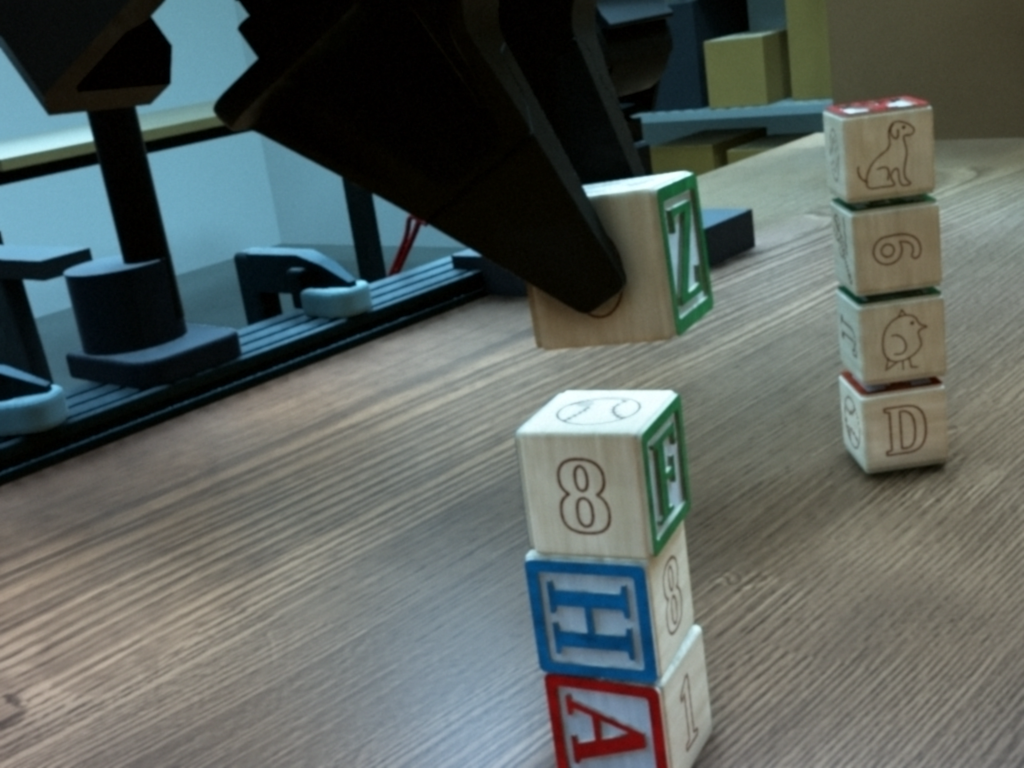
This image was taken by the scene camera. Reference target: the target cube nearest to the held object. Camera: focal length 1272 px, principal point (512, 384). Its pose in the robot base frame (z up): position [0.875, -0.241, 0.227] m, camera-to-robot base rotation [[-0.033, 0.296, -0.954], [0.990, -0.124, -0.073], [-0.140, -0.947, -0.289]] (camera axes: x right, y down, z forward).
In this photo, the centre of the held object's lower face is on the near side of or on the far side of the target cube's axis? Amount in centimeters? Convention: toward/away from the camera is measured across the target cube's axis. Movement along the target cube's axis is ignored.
near side, 1.66 cm
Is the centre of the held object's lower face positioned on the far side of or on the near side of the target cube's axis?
near side
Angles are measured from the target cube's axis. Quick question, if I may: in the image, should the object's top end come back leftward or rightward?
It should come back 2° rightward.
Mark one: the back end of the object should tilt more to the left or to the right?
right
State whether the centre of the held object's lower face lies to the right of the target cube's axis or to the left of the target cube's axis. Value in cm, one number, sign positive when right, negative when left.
0.84
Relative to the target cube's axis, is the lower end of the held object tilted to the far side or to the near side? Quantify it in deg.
near side, 5°
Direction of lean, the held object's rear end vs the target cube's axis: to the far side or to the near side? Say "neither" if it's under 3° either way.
far side
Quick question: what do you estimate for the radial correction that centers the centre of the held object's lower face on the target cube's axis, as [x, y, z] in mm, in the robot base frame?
[-16.6, -8.3, 0.0]
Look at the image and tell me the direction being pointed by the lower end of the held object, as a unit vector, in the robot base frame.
[0.08, 0.03, -1.00]
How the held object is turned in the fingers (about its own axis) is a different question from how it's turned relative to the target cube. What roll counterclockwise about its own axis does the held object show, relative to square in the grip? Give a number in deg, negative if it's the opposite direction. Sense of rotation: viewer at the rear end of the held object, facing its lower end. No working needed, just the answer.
-1
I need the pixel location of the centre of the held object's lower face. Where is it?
(628, 329)
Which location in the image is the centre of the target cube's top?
(598, 409)
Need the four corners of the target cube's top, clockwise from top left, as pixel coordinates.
(511, 432), (561, 388), (681, 387), (641, 433)
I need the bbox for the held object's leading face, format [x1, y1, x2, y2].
[536, 308, 714, 352]
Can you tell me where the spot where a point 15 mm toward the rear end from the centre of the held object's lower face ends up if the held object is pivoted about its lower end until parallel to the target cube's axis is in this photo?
(619, 259)
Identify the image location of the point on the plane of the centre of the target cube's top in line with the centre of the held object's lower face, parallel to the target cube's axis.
(639, 429)
